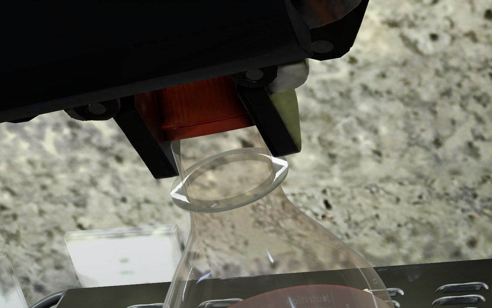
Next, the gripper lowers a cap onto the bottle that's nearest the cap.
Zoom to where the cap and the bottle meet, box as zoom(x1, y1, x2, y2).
zoom(120, 30, 340, 250)
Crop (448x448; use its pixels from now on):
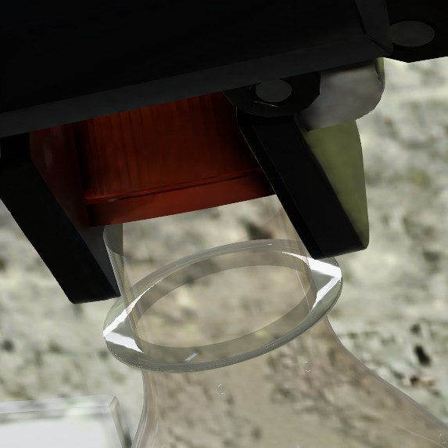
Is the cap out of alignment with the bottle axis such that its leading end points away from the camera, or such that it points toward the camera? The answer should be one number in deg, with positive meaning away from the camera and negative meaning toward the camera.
-22
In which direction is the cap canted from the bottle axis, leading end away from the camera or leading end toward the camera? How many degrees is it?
Toward, 22°
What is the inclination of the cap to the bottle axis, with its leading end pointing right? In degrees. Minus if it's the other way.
-6
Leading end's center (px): (198, 205)
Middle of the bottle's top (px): (220, 297)
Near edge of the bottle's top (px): (236, 352)
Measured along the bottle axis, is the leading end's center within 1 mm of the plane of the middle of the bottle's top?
No
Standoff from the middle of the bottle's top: 13.6 mm
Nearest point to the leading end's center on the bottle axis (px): (193, 208)
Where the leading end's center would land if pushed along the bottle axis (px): (225, 294)
